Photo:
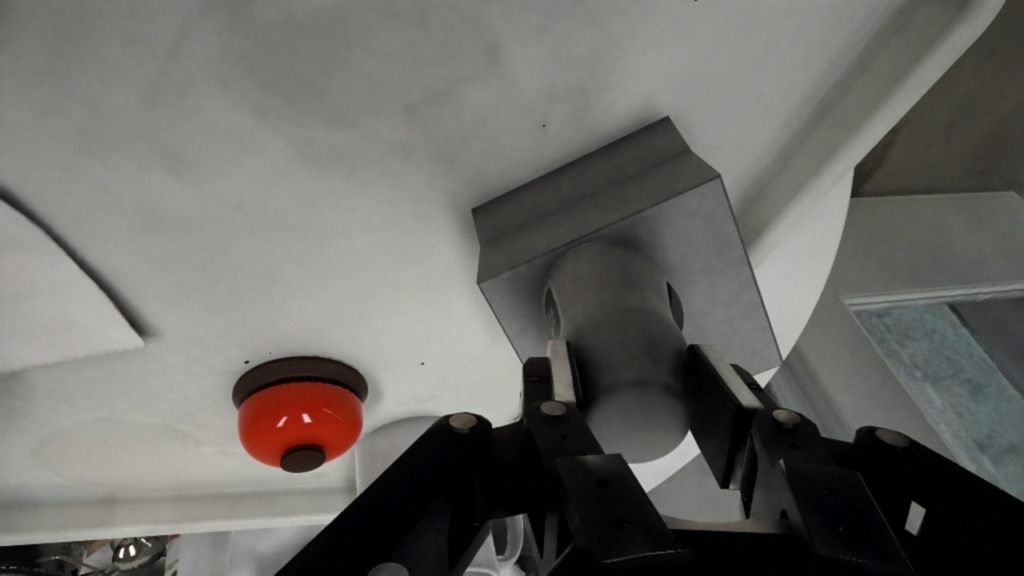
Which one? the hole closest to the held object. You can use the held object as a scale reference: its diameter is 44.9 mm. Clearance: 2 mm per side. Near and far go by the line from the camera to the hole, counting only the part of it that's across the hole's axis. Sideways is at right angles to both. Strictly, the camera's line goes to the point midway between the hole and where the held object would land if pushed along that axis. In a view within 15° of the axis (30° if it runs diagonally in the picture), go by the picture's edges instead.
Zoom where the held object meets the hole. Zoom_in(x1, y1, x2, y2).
zoom_in(410, 90, 750, 430)
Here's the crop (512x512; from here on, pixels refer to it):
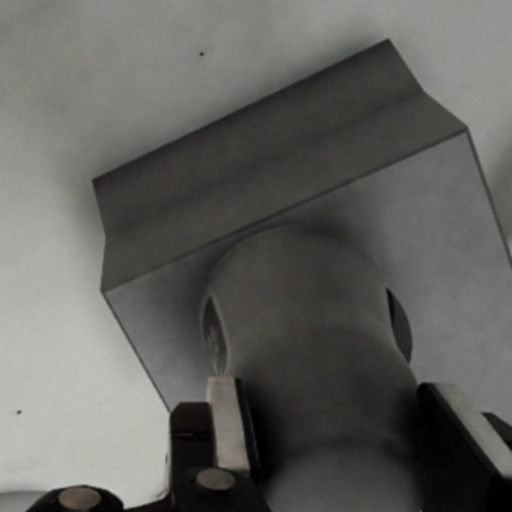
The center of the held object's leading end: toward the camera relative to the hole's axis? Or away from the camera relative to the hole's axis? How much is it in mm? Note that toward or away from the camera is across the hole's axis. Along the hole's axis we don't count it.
toward, 13 mm
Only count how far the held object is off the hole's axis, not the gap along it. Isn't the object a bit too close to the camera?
Yes
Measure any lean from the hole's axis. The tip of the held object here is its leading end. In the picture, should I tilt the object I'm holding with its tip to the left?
Yes
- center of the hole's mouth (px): (312, 355)
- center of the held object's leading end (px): (292, 312)
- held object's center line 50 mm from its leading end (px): (325, 437)
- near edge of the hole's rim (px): (283, 270)
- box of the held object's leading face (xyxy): [198, 225, 387, 391]
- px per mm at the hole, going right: 4.1
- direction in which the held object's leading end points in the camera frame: [0.02, -0.45, 0.89]
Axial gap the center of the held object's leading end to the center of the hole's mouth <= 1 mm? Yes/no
yes
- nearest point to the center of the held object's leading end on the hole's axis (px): (312, 357)
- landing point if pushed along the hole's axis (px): (291, 311)
